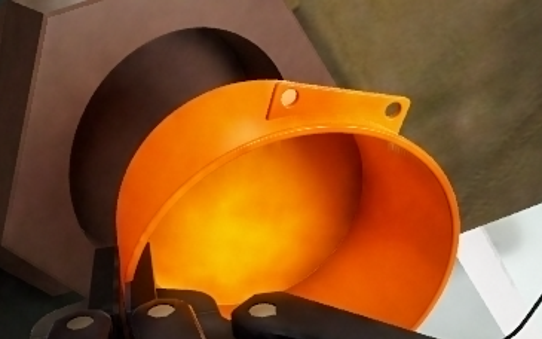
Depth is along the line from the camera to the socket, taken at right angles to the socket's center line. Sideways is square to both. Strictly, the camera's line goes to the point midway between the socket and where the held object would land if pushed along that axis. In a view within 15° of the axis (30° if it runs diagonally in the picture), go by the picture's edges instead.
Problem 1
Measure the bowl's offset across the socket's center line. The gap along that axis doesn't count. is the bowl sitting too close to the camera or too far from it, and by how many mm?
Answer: too far from the camera, 5.2 mm
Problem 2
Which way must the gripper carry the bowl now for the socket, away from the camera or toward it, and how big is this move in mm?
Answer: Toward the camera, 5.2 mm.
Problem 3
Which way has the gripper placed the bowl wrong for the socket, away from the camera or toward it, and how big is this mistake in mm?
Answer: Away from the camera, 5.2 mm.
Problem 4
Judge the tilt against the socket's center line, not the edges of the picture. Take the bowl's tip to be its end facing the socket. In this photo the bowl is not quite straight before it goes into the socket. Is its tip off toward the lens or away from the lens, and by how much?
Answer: Away from the lens, 12°
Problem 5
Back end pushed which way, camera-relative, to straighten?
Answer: Away from the camera.
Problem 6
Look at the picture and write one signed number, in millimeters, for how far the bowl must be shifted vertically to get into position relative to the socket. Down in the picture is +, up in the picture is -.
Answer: -1.8 mm
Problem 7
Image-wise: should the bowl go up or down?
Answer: Up
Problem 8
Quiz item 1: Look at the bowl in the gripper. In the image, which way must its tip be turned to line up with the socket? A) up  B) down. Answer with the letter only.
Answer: B
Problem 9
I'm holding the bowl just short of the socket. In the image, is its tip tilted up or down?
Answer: Up
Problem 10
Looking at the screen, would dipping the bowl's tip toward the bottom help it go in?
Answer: Yes
